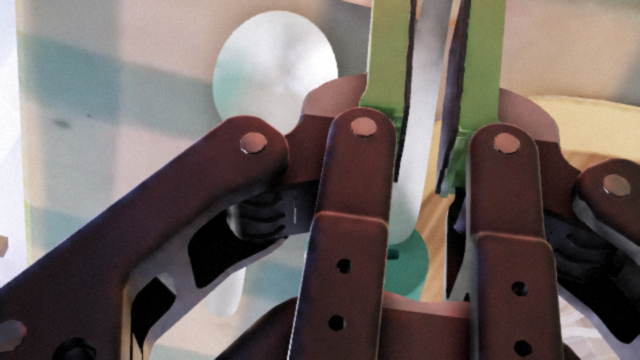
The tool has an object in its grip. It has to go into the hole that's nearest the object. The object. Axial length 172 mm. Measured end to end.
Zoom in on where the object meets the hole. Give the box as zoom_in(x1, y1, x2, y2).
zoom_in(280, 100, 470, 290)
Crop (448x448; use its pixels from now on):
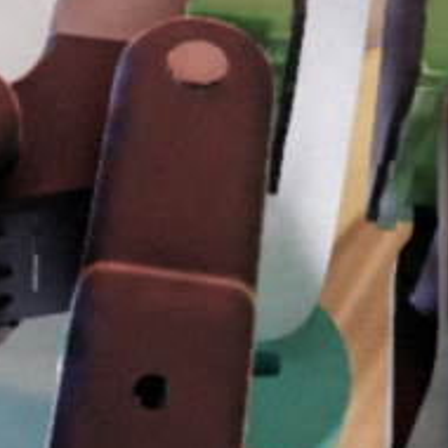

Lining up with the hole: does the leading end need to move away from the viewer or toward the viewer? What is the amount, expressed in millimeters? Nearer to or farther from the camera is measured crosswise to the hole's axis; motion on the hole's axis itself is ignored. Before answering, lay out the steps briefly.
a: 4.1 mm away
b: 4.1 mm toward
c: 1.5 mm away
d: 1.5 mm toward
Leading end at (249, 338), hole at (206, 359)
Gap along the axis ≈ 1.1 mm
Pushed straight in, it lands at (248, 343)
Its miss has a component of 23.9 px away from the viewer
Scale that way ≈ 5.88 px/mm
Offset = 23.9 / 5.88 = 4.1 mm
=> b

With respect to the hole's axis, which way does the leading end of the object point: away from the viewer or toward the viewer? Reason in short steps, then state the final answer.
If it were straight, the object would be seen about 40° from end-on
It's seen about 35° from end-on
Its back end leans 40 - 35 = 5° toward the viewer, so its leading end points away from the viewer
=> Away

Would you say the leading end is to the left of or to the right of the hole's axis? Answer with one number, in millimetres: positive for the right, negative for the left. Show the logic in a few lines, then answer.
Leading end at (249, 338), hole at (206, 359)
Gap along the axis ≈ 1.1 mm
Pushed straight in, it lands at (248, 343)
Its miss has a component of 37.9 px to the right
Scale that way ≈ 7.6 px/mm
Offset = 37.9 / 7.6 = 5.0 mm
=> 5.0

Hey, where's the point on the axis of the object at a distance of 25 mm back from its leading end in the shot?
(273, 221)

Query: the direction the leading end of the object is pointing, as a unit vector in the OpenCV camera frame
[-0.05, 0.63, 0.77]

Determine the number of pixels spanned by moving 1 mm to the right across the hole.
7.6

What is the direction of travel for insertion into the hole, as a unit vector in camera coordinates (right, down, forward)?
[-0.06, 0.69, 0.72]

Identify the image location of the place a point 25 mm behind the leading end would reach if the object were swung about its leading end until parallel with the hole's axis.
(275, 209)
